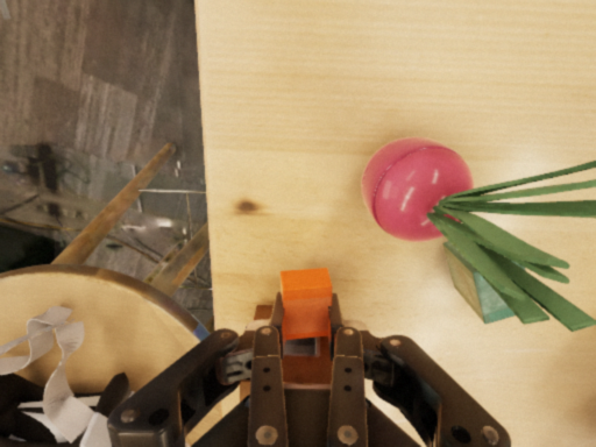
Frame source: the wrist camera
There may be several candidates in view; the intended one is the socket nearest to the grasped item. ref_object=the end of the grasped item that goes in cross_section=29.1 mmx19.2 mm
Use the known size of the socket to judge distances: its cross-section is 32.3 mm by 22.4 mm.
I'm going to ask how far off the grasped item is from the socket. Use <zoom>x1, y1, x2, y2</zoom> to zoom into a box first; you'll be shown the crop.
<zoom>230, 240, 360, 370</zoom>
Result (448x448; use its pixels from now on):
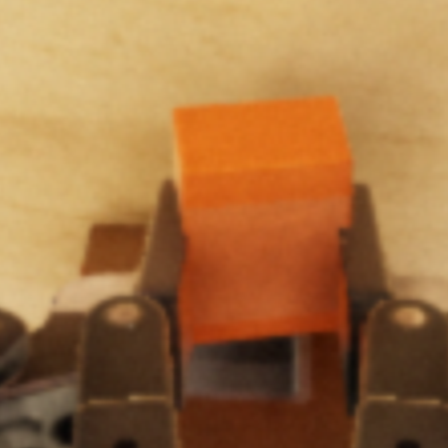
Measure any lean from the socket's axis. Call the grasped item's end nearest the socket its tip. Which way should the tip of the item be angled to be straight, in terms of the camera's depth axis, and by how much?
Toward the camera, 6.0°
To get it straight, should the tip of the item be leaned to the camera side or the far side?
Lean it 6.0° to the camera side.
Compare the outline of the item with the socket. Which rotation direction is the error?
Counterclockwise
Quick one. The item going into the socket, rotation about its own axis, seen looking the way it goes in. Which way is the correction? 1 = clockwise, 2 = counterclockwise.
1
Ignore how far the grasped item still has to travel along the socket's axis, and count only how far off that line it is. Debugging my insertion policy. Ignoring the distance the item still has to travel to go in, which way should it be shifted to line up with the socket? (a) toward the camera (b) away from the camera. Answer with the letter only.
a
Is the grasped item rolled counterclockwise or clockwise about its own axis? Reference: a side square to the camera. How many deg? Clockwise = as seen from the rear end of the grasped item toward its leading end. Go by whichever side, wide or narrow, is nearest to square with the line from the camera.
8.0° counterclockwise
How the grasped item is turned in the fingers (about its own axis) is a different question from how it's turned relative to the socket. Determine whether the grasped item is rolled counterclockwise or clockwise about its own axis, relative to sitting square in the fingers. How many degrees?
8.0° counterclockwise
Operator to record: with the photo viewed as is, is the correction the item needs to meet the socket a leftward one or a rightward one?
Leftward
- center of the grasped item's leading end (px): (263, 299)
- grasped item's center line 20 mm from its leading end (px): (264, 213)
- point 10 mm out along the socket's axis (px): (214, 299)
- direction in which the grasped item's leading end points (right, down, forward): [0.01, 0.90, 0.45]
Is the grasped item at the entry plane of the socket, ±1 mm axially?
no
